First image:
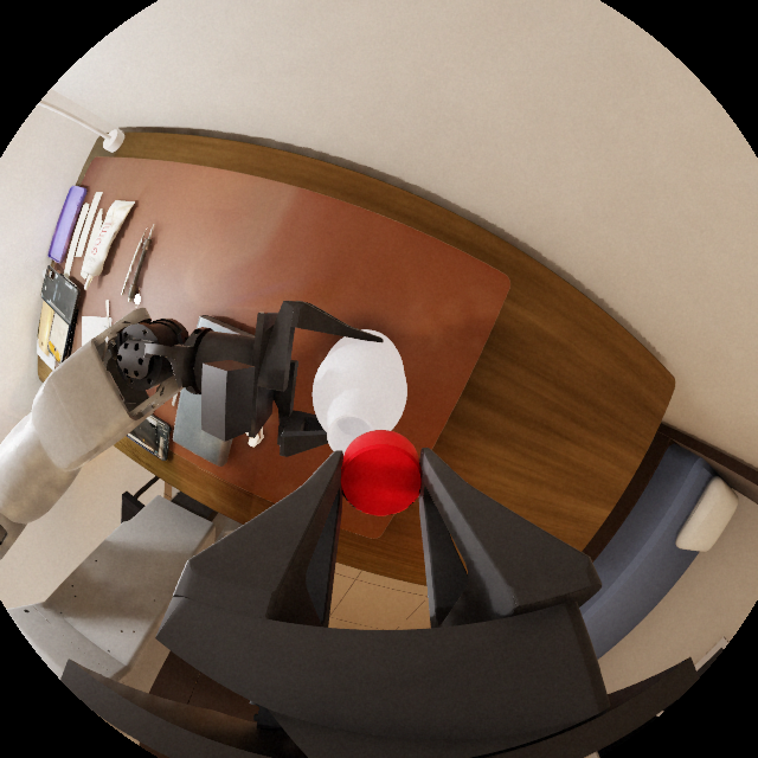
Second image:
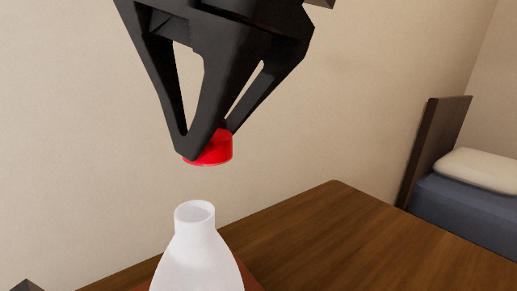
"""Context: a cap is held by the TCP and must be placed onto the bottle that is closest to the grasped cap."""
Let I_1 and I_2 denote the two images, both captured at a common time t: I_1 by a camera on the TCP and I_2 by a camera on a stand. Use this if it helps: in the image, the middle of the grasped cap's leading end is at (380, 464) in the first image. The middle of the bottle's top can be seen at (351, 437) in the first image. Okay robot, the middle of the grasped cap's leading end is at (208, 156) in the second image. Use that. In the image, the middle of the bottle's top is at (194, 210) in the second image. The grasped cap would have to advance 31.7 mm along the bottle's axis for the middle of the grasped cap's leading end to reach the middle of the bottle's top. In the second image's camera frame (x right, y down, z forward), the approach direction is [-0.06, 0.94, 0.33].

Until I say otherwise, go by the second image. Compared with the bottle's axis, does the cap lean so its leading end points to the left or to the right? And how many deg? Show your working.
Leading end at (208, 156)
10 mm back along its center line: (207, 141)
If it were straight, that would be at (207, 141)
The difference has a component of 0.3 px to the left
At about 1.65 px/mm, that's 0.3 / 1.65 = 0.2 mm
Its rear end leans asin(0.2 / 10) = 1° that way, so its leading end points to the right
Answer: Right, 1°
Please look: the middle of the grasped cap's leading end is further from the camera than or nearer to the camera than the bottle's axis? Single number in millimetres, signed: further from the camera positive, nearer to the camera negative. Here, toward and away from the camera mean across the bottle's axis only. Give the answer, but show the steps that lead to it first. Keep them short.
The second image: leading end at (208, 156), bottle at (194, 210)
The first image: leading end at (380, 464), bottle at (351, 437)
Let g be the gap along the axis, d the offset away from the second image's camera, and s the offset to the right in the second image
s ≈ 9.0 mm
In the second image it looks 32.2 mm out along the axis: 0.81 g + 0.58 d - 0.02 s = 32.2
In the first image it looks 8.9 mm out along the axis: 0.39 g - 0.75 d + 0.54 s = 8.9
Solving: g = 31.9 mm, d = 11.2 mm
Answer: 11.2
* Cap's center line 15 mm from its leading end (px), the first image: (381, 483)
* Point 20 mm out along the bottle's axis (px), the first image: (347, 454)
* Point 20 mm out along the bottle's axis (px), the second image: (193, 182)
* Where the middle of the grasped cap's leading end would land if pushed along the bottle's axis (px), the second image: (208, 199)
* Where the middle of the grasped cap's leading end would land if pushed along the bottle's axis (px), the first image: (379, 435)
